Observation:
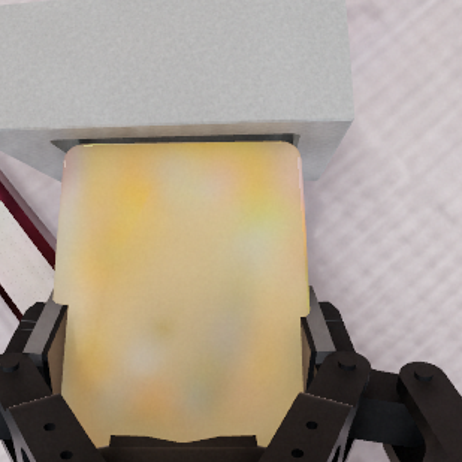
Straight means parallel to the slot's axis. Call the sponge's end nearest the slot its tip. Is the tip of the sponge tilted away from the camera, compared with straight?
Yes
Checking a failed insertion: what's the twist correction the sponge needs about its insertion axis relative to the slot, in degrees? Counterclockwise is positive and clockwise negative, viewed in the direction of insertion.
3.1°
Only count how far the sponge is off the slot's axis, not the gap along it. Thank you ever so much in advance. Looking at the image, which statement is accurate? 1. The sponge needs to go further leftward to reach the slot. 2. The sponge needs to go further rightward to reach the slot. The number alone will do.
1
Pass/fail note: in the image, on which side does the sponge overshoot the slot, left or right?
Right
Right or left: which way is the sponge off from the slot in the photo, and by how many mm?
Right, 2 mm
